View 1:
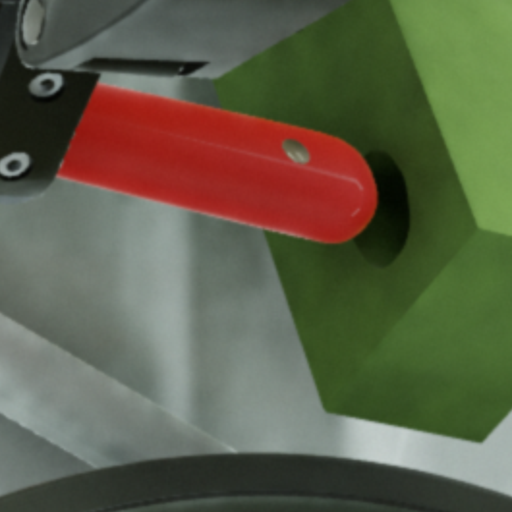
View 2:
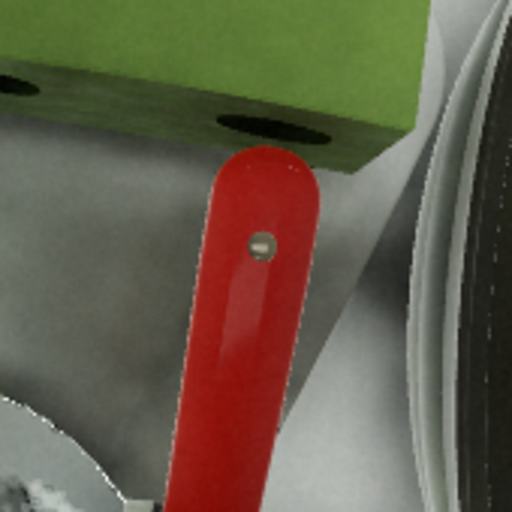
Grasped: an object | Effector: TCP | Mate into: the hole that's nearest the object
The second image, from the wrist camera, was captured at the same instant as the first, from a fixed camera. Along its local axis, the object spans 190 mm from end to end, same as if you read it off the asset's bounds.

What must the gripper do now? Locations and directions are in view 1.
Shift the object 1.1 mm toward the bottom of the picture and 1.5 mm to the far side. Then slide it straight in.

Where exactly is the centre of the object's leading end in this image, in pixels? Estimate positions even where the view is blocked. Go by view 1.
(367, 198)

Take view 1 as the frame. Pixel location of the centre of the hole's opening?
(378, 208)

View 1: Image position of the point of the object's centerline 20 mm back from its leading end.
(255, 171)

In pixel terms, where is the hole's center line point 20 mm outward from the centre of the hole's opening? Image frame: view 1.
(266, 181)

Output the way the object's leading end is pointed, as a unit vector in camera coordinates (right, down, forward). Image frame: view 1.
[0.84, 0.17, 0.51]

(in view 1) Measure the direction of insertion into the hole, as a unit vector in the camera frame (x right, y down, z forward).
[0.84, 0.17, 0.51]

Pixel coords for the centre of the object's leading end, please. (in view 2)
(274, 147)

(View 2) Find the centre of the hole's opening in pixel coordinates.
(274, 130)

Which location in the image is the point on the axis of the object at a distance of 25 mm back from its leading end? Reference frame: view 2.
(248, 301)

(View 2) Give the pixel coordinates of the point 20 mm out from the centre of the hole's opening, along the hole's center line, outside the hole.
(253, 250)

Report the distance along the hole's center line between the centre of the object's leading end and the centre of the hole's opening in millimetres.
3.3 mm

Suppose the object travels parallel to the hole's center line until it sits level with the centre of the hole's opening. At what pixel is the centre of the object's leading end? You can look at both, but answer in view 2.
(278, 128)

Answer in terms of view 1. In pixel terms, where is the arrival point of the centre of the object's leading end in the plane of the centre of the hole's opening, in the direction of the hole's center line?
(385, 202)

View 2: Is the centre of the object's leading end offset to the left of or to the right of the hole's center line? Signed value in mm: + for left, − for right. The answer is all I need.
-0.6
